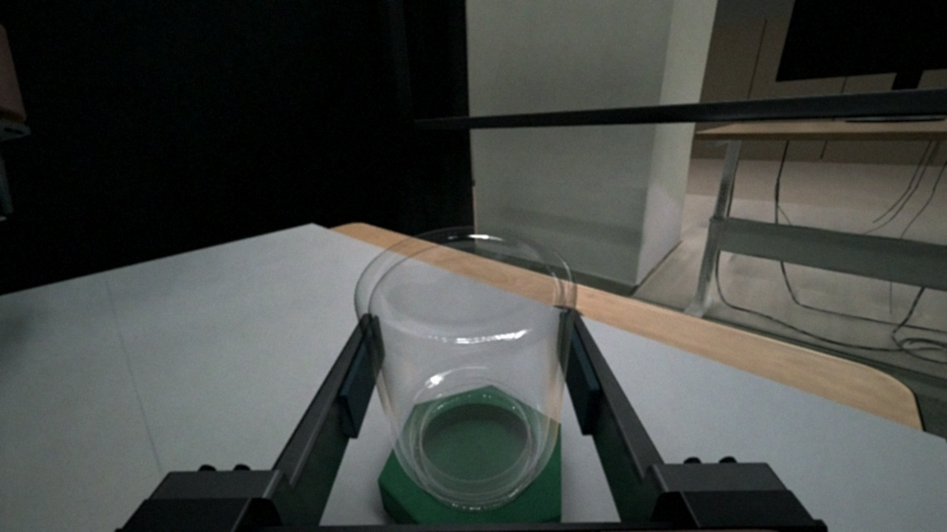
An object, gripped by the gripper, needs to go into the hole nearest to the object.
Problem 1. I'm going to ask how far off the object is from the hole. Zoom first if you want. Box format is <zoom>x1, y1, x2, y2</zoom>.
<zoom>280, 102, 710, 532</zoom>
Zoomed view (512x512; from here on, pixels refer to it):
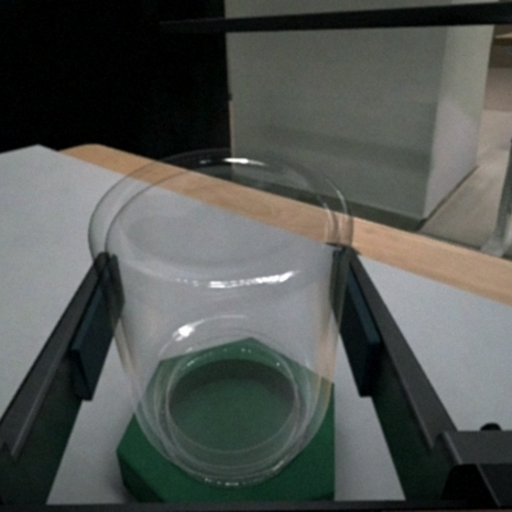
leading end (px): [232, 407]
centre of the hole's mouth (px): [232, 413]
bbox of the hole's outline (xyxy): [157, 358, 308, 488]
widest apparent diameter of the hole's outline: 151 px
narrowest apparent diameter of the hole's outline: 130 px
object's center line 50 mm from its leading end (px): [227, 324]
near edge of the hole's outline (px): [236, 489]
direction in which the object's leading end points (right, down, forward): [0.04, 0.85, 0.53]
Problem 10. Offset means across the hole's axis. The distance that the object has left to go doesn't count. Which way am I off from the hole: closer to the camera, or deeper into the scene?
Closer to the camera.
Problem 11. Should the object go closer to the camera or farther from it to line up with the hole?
Farther
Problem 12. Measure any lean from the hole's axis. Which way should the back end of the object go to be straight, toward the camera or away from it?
Away from the camera, by 9.4°.
